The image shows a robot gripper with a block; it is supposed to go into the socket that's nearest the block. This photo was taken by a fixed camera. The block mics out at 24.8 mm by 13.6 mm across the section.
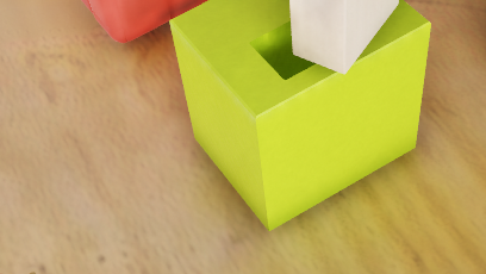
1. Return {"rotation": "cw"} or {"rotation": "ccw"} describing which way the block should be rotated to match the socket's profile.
{"rotation": "cw"}
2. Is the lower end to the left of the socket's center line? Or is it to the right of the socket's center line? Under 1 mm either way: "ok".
right
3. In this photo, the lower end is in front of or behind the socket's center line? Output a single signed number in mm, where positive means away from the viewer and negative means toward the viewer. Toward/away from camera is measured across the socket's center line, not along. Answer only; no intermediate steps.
1
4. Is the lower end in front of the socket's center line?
no
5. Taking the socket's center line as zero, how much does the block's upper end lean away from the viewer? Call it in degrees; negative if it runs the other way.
-1.4
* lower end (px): (346, 29)
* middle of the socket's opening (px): (314, 35)
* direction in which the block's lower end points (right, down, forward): [0.16, 0.54, 0.83]
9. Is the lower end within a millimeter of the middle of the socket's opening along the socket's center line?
yes
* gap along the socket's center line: 0 mm
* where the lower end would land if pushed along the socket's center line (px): (346, 30)
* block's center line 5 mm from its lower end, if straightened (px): (346, 12)
